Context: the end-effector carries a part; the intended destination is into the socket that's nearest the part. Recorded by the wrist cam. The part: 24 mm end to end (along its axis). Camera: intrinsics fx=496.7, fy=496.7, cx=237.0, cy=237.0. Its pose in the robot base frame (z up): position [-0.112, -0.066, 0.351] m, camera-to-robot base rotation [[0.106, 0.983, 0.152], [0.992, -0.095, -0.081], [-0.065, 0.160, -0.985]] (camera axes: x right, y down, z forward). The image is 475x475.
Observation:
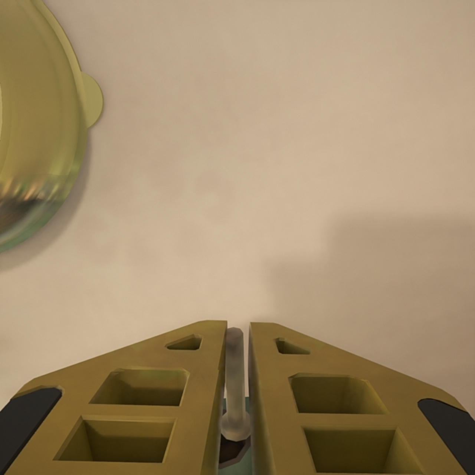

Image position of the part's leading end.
(236, 429)
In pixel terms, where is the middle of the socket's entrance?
(221, 437)
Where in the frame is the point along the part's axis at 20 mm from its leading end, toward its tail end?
(233, 350)
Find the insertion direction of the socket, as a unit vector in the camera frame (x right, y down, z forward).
[0.12, 0.71, 0.69]
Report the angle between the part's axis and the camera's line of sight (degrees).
44°
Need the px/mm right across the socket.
4.8
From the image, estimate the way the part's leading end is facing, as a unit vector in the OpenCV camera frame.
[0.03, 0.91, 0.42]
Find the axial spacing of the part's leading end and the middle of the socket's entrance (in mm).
3 mm
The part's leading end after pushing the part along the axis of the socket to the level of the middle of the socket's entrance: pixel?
(238, 436)
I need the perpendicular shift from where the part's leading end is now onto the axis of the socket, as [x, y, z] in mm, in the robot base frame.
[0.0, -3.8, 0.0]
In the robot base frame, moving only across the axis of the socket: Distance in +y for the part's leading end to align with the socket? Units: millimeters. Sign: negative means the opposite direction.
-4
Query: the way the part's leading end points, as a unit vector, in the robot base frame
[0.96, -0.09, -0.27]
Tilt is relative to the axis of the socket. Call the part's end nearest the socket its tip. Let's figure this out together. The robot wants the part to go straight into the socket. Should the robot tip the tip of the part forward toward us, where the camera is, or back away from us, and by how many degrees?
Back away from us, 17 degrees.
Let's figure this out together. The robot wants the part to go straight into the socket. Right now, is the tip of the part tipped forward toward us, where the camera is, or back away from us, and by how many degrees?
Forward toward us, 17 degrees.
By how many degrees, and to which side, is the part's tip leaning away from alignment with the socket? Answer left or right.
11 degrees, left
